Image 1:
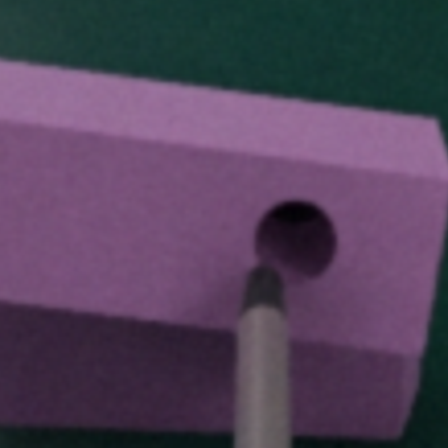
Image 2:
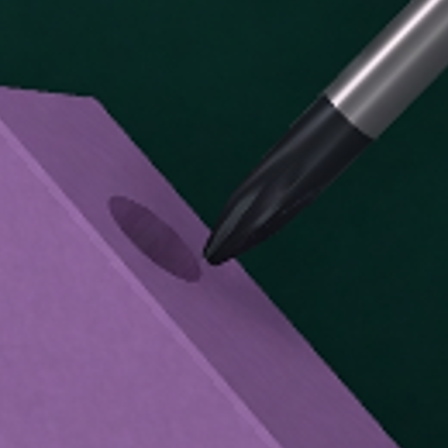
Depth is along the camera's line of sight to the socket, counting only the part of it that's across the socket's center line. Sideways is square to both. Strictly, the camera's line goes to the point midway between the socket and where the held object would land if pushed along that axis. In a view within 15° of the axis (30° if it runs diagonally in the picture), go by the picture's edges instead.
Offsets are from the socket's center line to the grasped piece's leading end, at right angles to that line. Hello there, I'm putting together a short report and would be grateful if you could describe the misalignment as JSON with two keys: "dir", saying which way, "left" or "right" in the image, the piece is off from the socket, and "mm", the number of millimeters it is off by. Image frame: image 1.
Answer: {"dir": "left", "mm": 3.2}
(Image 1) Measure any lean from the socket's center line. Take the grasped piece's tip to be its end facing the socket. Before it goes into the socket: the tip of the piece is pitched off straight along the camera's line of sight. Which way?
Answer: Toward the lens
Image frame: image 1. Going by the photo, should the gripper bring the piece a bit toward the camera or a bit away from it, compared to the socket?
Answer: A bit toward the camera, 2.5 mm.
